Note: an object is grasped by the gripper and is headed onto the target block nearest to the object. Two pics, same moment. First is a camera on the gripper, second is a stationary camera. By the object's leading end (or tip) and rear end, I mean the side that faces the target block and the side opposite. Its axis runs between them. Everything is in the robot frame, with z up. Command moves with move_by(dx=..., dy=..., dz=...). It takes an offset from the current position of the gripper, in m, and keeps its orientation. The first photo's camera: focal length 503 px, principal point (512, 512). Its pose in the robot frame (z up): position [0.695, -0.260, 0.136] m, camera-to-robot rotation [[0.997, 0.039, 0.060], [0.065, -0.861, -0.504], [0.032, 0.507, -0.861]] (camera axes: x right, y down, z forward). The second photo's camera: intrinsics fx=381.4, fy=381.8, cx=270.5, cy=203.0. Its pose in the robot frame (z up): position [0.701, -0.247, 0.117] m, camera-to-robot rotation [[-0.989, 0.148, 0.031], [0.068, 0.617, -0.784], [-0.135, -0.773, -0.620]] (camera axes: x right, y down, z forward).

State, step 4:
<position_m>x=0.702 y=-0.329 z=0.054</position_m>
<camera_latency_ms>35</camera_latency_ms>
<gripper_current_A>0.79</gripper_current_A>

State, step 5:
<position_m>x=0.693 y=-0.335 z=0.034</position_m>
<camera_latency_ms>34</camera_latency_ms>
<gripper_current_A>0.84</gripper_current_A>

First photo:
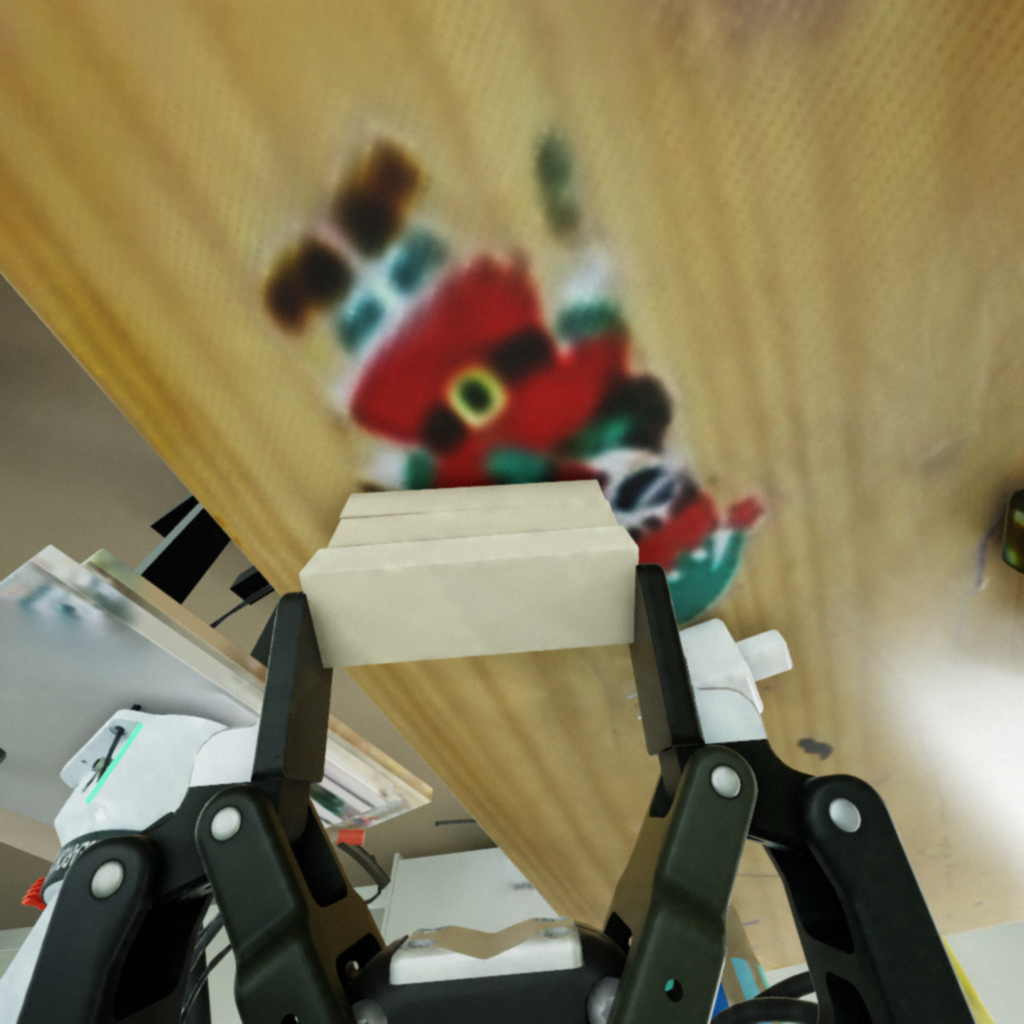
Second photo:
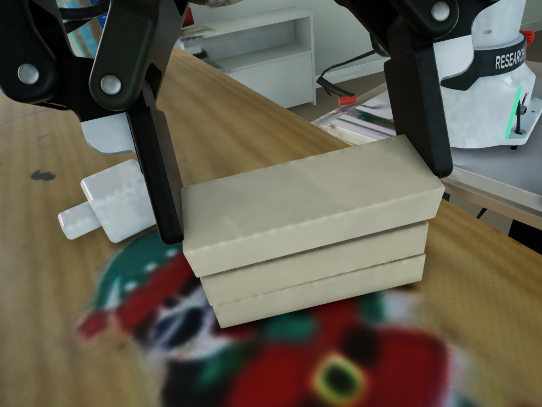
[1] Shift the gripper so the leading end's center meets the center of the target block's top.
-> move_by(dx=0.000, dy=-0.002, dz=-0.007)
